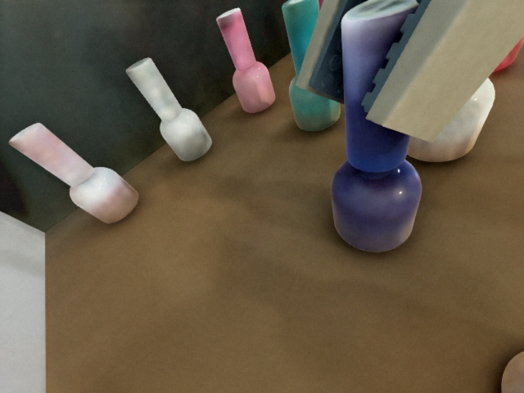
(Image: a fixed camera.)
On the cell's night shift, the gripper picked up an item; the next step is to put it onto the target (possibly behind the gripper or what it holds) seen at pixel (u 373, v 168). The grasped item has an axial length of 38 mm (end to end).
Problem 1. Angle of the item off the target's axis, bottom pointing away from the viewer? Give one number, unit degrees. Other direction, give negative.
-1
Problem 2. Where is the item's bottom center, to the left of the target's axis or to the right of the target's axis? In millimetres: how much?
0.1 mm right
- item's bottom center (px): [375, 154]
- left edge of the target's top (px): [344, 168]
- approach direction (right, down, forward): [0.32, 0.62, 0.72]
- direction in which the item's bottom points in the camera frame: [0.30, 0.63, 0.71]
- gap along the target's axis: 5.4 mm
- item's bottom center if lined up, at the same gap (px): [374, 155]
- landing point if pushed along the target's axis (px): [374, 167]
